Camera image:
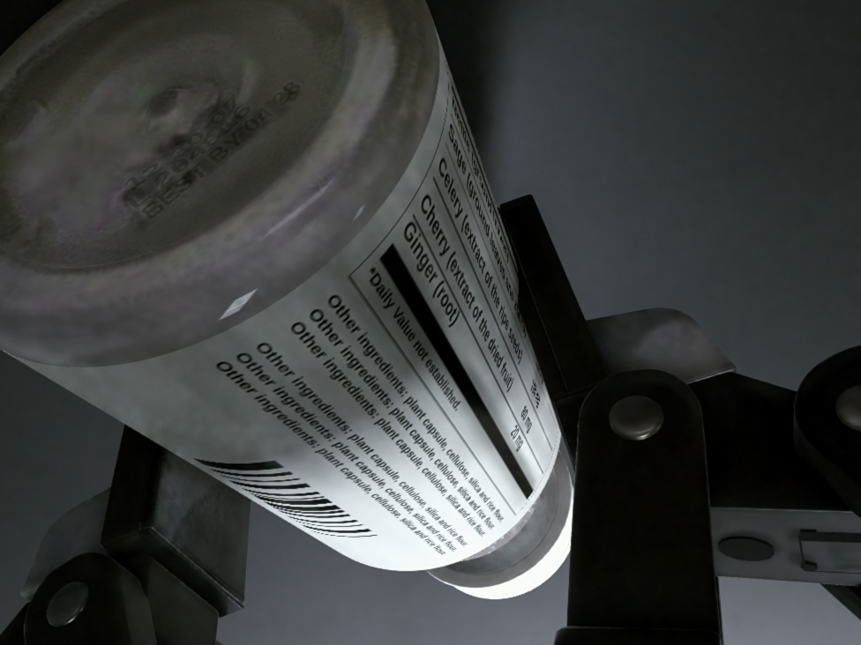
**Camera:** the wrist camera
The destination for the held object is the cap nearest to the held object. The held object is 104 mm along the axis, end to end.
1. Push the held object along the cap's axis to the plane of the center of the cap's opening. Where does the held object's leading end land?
(492,514)
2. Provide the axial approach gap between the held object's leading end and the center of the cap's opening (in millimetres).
22.8 mm
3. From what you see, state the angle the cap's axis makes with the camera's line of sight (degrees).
30 degrees
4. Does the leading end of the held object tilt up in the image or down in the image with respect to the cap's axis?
up
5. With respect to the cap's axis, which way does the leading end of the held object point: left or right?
left
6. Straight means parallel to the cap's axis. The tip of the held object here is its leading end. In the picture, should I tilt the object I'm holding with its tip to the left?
No
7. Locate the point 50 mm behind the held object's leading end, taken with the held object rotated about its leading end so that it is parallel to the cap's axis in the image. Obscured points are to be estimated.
(342,334)
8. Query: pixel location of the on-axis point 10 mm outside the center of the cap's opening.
(467,479)
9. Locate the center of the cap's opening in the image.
(482,497)
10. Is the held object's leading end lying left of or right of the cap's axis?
right
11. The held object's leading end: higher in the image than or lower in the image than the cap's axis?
lower
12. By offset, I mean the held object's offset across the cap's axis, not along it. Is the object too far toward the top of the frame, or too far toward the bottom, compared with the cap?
Too far toward the bottom
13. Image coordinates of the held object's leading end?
(457,472)
